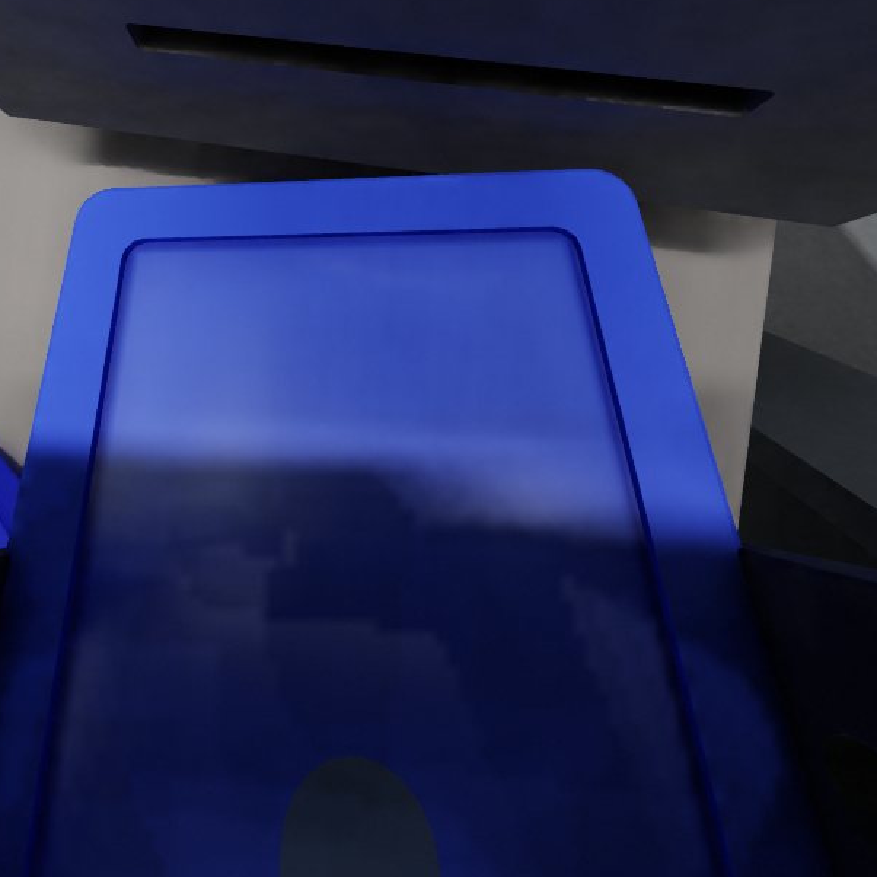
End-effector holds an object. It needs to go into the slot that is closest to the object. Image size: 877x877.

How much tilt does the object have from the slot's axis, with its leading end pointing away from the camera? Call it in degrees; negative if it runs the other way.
5
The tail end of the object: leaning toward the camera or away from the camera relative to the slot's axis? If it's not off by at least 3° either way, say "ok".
Toward
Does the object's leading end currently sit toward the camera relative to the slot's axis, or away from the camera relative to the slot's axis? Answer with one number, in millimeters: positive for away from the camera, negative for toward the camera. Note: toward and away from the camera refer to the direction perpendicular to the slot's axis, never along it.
12.6
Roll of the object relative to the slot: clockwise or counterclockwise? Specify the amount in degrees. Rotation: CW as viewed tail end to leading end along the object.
Counterclockwise, 3°
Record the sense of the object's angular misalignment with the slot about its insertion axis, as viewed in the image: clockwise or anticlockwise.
anticlockwise
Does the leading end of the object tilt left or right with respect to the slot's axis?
Left
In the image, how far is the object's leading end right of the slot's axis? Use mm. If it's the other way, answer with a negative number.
-8.0
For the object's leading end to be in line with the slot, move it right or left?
Right
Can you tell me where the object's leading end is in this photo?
(338, 184)
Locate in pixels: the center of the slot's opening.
(421, 68)
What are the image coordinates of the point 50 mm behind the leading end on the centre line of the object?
(353, 697)
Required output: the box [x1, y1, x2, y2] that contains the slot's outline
[123, 22, 779, 117]
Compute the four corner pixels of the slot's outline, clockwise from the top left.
(123, 22), (779, 92), (742, 117), (138, 49)
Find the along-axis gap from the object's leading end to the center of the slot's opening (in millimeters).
10.6 mm
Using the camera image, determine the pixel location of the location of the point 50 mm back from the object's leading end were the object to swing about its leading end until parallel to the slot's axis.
(264, 662)
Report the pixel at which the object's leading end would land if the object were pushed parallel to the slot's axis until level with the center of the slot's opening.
(349, 112)
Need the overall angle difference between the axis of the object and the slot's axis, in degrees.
11°
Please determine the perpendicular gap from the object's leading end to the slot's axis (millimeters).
15.0 mm
